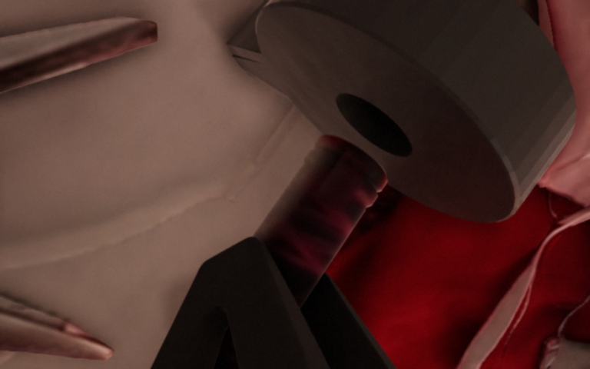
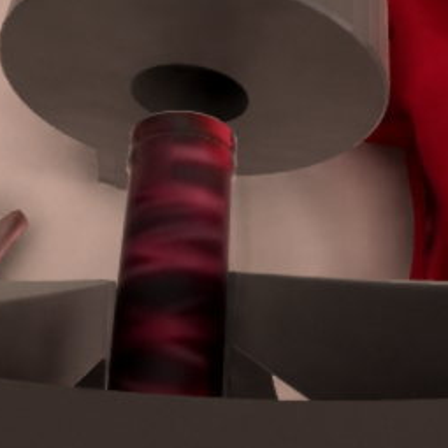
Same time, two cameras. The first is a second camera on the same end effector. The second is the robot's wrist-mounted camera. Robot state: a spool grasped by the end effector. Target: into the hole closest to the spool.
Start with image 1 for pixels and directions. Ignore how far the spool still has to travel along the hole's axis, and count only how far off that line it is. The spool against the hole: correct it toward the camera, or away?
away

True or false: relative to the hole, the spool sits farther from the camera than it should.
False

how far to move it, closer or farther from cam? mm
farther, 1.2 mm

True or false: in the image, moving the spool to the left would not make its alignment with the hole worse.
True

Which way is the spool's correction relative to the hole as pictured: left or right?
Left

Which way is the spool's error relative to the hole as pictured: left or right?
Right

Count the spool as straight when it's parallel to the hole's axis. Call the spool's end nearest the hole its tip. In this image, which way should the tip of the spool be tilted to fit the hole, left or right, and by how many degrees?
Right, 5 degrees
